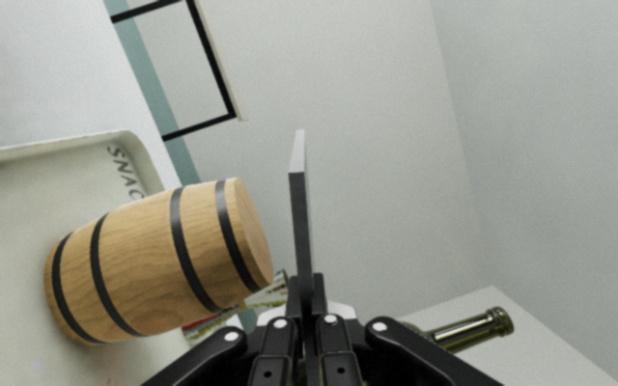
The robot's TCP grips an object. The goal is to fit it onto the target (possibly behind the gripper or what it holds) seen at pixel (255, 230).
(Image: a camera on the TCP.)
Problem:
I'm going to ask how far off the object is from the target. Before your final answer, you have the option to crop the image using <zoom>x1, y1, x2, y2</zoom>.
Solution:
<zoom>140, 36, 490, 386</zoom>
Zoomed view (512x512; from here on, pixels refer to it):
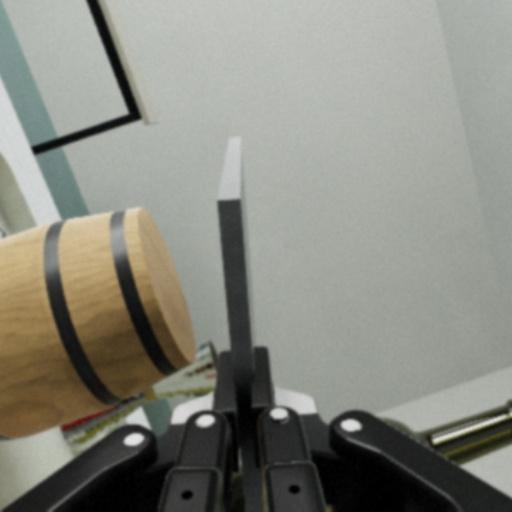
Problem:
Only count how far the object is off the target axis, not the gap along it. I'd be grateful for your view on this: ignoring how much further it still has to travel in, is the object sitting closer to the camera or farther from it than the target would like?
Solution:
closer
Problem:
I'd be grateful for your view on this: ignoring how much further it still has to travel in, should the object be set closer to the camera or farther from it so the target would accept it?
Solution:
farther
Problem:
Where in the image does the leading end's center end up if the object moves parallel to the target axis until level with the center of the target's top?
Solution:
[179, 334]
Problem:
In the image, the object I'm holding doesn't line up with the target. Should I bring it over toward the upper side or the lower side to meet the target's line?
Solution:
upper
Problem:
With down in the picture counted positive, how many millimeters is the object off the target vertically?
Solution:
23.6 mm
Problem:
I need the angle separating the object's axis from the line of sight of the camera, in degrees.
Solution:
88°
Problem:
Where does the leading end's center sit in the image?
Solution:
[238, 314]
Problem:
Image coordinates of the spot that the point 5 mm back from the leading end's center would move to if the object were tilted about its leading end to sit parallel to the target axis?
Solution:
[248, 310]
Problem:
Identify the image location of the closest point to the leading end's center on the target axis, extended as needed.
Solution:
[223, 265]
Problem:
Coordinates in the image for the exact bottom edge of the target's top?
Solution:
[194, 363]
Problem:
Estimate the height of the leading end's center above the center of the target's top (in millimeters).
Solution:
27.8 mm
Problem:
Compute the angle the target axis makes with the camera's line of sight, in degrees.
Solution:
81°
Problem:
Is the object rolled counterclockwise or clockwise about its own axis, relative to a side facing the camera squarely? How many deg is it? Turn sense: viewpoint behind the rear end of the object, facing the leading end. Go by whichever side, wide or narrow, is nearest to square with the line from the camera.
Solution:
counterclockwise, 27°
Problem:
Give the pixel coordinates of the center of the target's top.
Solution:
[168, 284]
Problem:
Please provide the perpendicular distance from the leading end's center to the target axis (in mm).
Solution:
27.8 mm
